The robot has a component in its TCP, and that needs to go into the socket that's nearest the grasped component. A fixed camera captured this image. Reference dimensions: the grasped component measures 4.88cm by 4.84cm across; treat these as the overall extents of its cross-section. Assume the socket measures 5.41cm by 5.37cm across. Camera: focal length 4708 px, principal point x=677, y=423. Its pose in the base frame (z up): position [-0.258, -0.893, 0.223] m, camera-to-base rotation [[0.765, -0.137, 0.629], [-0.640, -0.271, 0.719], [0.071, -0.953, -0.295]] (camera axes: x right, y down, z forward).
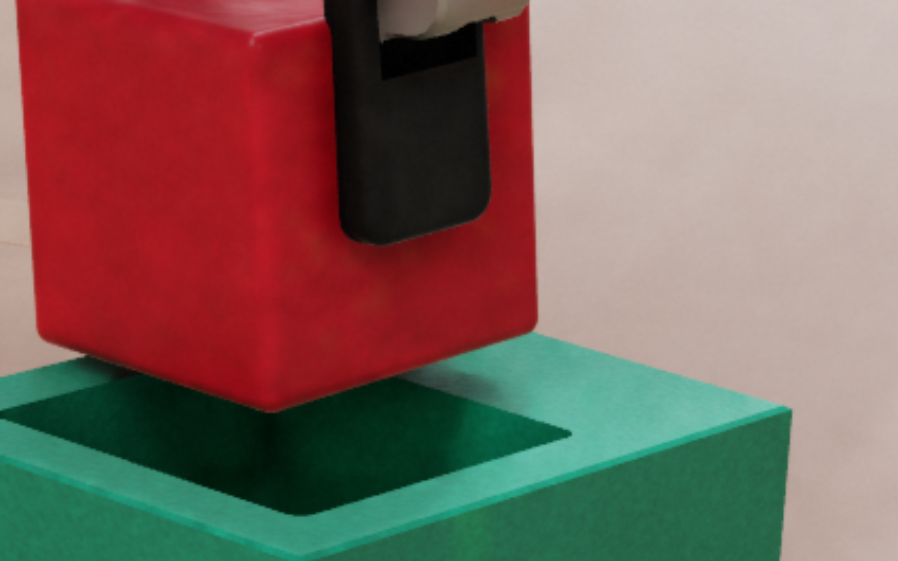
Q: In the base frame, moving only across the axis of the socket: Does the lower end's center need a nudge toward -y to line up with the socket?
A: Yes

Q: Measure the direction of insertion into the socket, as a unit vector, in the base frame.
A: [0.00, 0.00, -1.00]

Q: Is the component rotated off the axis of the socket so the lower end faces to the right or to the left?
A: Right

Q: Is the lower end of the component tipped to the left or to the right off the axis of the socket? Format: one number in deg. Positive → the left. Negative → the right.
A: -5

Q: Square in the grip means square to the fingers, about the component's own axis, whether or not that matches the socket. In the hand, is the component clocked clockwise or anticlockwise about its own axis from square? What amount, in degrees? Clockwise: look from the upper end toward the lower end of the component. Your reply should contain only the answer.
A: 0°

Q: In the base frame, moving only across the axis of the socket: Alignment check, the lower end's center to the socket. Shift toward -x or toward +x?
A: -x

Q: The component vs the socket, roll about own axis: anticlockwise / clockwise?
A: Clockwise

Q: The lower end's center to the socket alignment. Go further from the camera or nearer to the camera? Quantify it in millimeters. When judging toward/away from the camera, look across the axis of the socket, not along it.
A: 23.6 mm nearer

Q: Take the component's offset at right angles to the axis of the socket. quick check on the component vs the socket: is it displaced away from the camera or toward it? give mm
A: away from the camera, 23.6 mm

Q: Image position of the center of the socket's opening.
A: x=286, y=423

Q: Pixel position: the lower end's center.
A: x=288, y=339

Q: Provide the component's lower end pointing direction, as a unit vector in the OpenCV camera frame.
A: [0.02, 0.95, 0.32]

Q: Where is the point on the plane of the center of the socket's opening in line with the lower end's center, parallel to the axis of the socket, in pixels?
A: x=286, y=370
